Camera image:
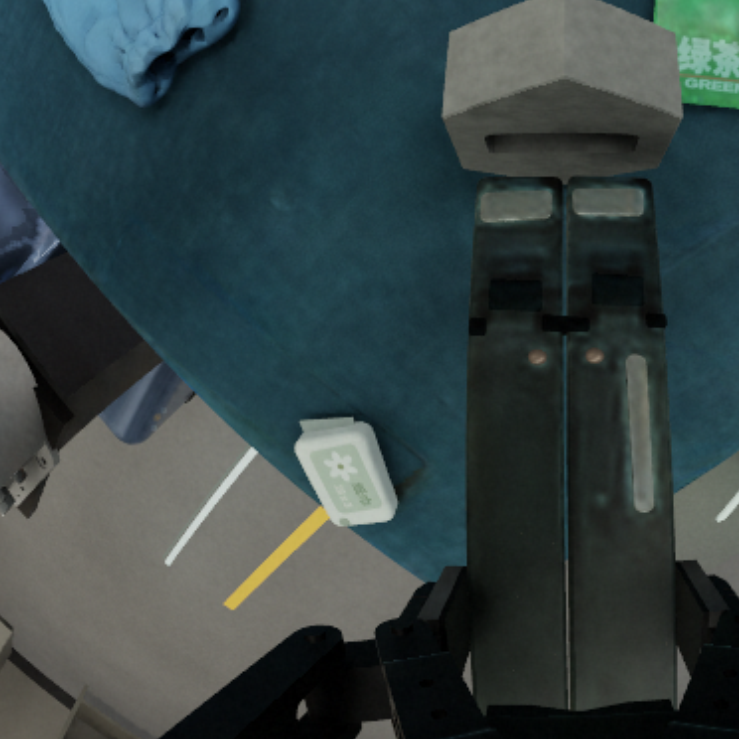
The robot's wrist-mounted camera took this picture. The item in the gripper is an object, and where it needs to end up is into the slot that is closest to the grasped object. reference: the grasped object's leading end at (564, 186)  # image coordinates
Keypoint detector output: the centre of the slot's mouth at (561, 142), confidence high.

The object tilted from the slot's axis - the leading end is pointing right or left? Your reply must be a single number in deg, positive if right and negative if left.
0.6
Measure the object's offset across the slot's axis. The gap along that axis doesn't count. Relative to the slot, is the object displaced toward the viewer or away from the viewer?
Toward the viewer
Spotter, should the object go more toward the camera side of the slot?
No
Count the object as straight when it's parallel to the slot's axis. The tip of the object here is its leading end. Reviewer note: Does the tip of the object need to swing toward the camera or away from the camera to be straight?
The tip needs to swing 13.8° toward the camera.
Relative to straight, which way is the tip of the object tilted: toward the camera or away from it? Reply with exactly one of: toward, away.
away
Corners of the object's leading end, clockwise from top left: (478, 175), (650, 175), (644, 199), (484, 199)
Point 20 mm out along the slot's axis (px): (561, 188)
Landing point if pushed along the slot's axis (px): (564, 117)
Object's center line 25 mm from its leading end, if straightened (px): (565, 256)
